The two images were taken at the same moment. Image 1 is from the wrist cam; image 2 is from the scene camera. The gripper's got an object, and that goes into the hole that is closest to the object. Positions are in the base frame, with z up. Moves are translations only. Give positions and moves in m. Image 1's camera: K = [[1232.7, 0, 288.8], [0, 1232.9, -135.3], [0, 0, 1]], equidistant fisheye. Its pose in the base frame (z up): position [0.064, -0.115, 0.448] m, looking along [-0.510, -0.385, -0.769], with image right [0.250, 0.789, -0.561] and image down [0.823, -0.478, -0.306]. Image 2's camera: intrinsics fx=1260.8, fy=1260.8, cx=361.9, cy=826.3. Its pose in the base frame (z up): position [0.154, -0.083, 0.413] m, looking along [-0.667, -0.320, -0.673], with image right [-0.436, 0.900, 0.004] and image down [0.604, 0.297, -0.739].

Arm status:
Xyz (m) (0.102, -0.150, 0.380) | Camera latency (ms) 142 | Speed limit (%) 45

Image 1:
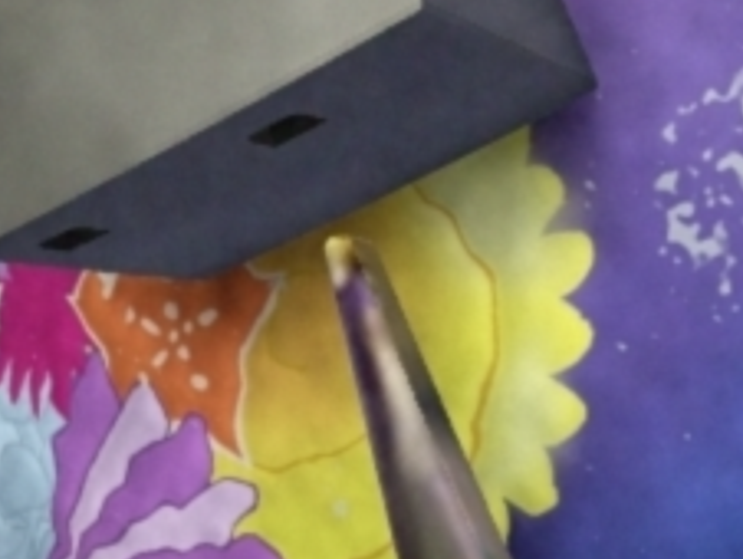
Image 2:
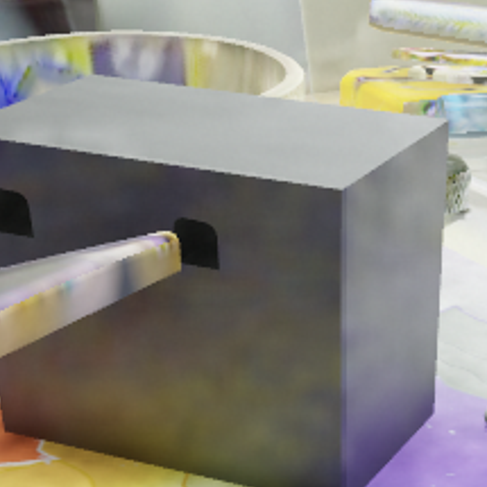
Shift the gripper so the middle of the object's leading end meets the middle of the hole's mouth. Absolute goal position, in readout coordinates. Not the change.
(0.091, -0.154, 0.377)
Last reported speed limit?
45%
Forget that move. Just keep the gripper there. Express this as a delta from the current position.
(0.000, 0.000, 0.000)
